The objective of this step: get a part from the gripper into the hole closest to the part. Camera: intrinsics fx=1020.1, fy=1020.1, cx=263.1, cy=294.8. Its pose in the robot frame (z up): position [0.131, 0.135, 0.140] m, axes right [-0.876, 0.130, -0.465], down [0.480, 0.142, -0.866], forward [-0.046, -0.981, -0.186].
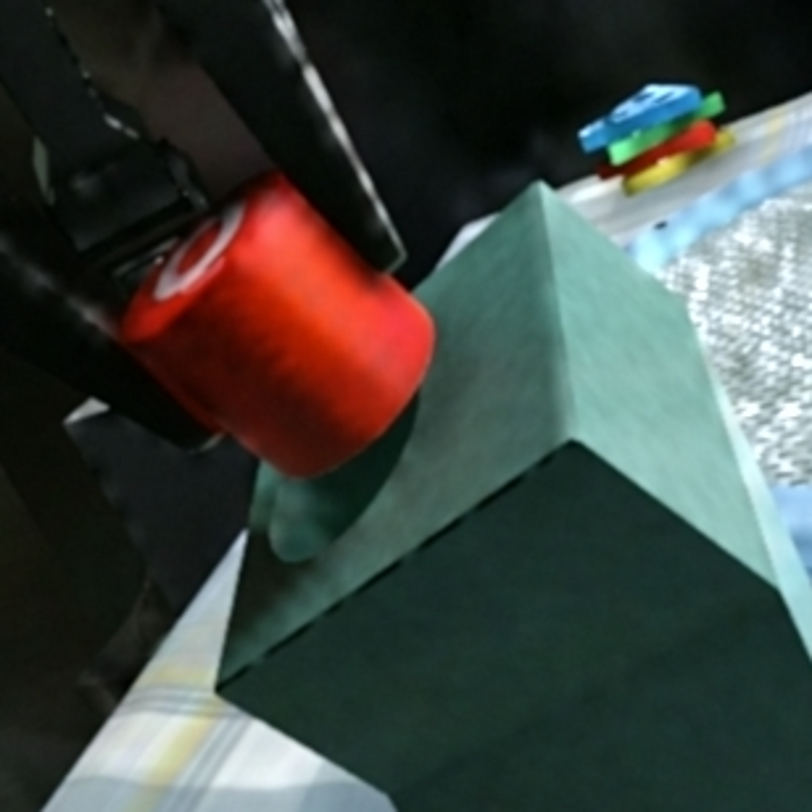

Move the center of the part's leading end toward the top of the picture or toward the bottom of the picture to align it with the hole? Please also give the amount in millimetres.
Down, 8.1 mm

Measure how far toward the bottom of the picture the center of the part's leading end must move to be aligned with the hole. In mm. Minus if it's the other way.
8.1

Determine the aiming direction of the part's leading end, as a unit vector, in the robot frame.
[-0.31, -0.12, -0.94]

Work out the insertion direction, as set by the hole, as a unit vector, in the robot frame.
[-0.43, -0.06, -0.90]

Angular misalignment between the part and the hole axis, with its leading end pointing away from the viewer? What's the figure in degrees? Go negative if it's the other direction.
4

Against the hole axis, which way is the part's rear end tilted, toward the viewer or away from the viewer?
Toward

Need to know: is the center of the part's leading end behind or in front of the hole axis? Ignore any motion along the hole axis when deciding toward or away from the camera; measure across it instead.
In front

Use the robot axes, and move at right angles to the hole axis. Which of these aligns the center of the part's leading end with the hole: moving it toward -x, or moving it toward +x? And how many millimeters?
+x, 7.8 mm

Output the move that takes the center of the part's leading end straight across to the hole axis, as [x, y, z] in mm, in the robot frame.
[7.8, -3.4, -3.5]

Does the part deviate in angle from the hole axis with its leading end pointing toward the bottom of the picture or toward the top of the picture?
Down

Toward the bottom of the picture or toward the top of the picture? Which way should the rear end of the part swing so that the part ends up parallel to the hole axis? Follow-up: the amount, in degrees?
Down, 7 degrees

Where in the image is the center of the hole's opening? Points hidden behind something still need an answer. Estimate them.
(341, 457)

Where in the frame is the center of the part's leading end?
(351, 392)

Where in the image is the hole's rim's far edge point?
(309, 431)

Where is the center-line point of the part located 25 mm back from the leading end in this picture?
(220, 271)

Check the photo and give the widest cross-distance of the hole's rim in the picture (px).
233 px

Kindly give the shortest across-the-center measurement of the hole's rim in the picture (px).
92 px

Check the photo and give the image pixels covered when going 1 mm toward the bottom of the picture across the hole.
7.1

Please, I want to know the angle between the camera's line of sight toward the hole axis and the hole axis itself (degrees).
67 degrees

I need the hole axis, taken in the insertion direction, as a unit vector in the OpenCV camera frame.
[0.79, 0.57, 0.25]

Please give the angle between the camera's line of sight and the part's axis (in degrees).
65 degrees

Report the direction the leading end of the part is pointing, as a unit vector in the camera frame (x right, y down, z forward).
[0.70, 0.65, 0.31]

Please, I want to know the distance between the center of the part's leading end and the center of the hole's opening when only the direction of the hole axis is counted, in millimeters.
6.0 mm

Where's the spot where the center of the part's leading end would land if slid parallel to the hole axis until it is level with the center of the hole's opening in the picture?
(384, 415)
